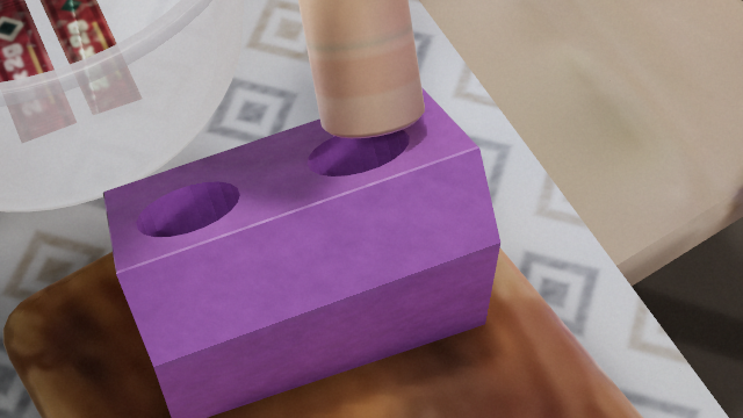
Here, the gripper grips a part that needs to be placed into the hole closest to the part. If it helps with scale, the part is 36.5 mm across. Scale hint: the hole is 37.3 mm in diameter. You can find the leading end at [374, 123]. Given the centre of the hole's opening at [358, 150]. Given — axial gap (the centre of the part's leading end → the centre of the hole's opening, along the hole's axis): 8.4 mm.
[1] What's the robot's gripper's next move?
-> Tilt the part's tail end 5° to the left and 7° nearer to the camera, pivoting on its leading end. Shift the part 8.1 mm to the left. Then push it straight in.
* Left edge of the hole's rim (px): [306, 164]
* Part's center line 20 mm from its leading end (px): [365, 68]
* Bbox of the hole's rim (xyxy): [307, 126, 409, 176]
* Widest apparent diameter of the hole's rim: 105 px
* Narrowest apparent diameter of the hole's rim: 43 px
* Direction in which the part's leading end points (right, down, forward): [0.16, 0.92, 0.35]
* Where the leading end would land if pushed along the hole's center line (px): [379, 144]
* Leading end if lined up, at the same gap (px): [352, 129]
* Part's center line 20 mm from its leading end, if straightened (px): [360, 71]
